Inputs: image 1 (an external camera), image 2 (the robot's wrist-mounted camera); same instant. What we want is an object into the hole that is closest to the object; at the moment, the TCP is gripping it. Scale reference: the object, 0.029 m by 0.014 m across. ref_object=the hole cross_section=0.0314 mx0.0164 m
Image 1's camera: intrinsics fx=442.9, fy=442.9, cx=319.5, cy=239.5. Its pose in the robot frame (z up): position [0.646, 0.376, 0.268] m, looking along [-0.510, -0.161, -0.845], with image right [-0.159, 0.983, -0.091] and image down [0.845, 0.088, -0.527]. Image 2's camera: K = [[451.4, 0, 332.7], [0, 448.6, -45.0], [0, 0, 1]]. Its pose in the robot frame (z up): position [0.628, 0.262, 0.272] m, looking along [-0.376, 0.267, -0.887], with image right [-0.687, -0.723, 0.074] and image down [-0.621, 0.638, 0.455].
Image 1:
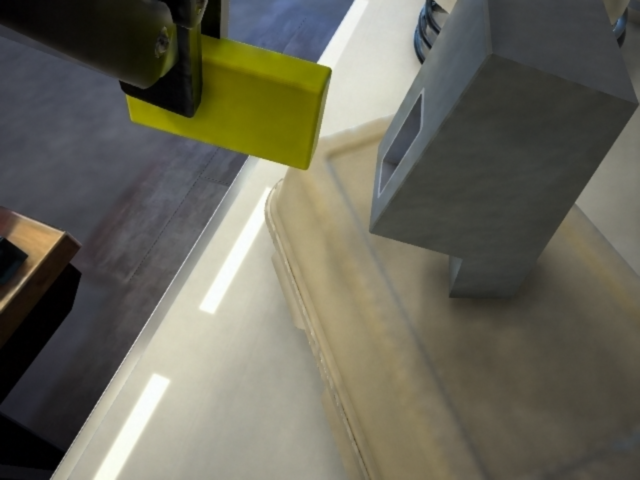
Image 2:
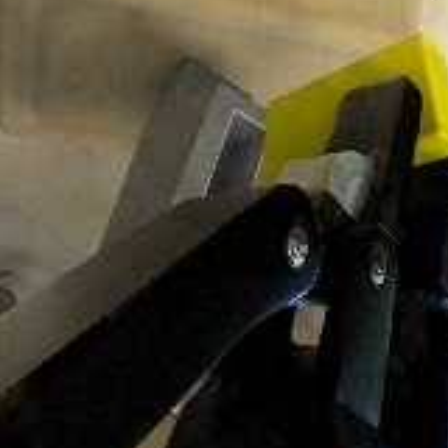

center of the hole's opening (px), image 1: (399, 146)
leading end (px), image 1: (319, 122)
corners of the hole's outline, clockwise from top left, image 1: (421, 91), (420, 130), (379, 195), (382, 159)
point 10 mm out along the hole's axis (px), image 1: (369, 137)
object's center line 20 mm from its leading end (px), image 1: (255, 104)
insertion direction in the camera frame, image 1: [0.96, 0.26, 0.13]
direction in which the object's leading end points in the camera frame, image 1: [0.96, 0.27, -0.02]
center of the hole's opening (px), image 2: (238, 163)
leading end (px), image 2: (278, 152)
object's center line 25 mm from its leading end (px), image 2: (341, 127)
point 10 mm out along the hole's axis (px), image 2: (255, 158)
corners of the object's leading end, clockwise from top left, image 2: (266, 101), (295, 116), (291, 208), (257, 196)
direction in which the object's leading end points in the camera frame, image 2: [-0.78, 0.47, 0.42]
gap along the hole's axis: 26.5 mm
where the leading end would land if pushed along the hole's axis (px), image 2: (229, 168)
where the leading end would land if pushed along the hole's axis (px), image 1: (402, 147)
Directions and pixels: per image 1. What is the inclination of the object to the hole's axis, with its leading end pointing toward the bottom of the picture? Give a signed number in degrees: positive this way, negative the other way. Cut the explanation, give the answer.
-1
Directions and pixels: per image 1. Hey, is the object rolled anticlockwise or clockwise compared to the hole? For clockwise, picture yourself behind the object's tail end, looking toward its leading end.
anticlockwise
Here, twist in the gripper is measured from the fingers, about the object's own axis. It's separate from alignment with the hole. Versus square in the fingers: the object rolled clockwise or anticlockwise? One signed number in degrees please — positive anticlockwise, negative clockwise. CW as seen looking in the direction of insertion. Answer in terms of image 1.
+17
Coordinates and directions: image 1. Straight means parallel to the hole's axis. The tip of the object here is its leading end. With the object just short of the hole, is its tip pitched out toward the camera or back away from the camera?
Out toward the camera
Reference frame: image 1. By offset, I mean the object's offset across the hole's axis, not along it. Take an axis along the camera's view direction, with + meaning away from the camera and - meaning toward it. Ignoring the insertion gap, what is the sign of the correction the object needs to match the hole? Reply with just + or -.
+
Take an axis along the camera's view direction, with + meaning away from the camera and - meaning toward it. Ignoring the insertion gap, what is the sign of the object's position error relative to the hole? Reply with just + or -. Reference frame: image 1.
-
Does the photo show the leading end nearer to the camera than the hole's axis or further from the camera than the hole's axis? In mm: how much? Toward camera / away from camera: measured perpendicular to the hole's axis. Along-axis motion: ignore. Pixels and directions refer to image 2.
4.1 mm nearer
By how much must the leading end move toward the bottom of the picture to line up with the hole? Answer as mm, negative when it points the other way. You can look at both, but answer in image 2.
-0.4
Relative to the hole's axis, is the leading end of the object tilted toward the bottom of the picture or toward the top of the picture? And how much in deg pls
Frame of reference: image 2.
2 degrees down
